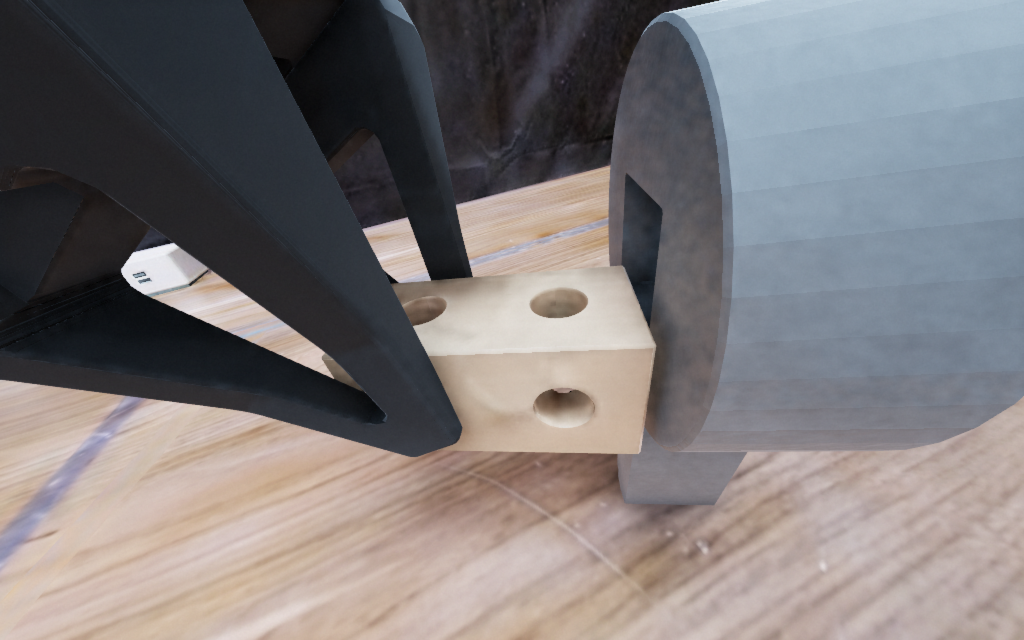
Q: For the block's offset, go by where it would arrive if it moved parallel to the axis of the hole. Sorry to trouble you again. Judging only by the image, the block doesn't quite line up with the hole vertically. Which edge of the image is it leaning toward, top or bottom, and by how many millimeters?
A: Bottom, 21.7 mm

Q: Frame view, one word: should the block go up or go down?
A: up

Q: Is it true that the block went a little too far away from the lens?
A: No

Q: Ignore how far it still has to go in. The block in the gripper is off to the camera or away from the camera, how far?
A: To the camera, 4.0 mm.

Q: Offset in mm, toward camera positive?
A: 4.0 mm
